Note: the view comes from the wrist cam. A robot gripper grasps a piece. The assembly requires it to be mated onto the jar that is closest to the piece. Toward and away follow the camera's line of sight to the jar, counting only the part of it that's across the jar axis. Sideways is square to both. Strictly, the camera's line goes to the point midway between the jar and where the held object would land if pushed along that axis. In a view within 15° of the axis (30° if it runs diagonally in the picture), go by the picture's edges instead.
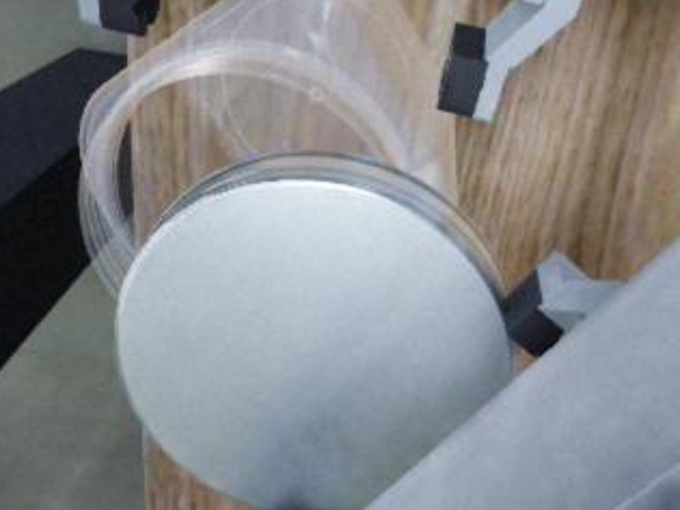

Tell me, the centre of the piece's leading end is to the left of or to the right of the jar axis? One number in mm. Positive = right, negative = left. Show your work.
Leading end at (324, 336), jar at (243, 236)
Gap along the axis ≈ 20.4 mm
Pushed straight on, it lands at (334, 292)
Its miss has a component of 104.5 px right
Scale that way ≈ 4.29 px/mm
Offset = 104.5 / 4.29 = 24.4 mm
So: 24.4
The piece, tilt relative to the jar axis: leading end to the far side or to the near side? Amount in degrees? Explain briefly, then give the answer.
Leading end at (324, 336)
10 mm back along its center line: (318, 360)
If it were straight, that would be at (318, 360)
The difference has a component of 0.9 px to the near side
At about 3.98 px/mm, that's 0.9 / 3.98 = 0.2 mm
Its tail end leans asin(0.2 / 10) = 1° that way, so its leading end points to the far side
So: 1 deg to the far side
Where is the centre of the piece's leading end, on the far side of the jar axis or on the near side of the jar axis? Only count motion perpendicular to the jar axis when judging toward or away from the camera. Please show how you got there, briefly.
Leading end at (324, 336), jar at (243, 236)
Gap along the axis ≈ 20.4 mm
Pushed straight on, it lands at (334, 292)
Its miss has a component of 20.3 px to the far side
Scale that way ≈ 3.73 px/mm
Offset = 20.3 / 3.73 = 5.4 mm
So: far side
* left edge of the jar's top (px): (78, 174)
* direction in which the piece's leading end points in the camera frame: [0.02, -0.52, 0.85]
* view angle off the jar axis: 28 deg
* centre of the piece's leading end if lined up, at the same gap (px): (223, 276)
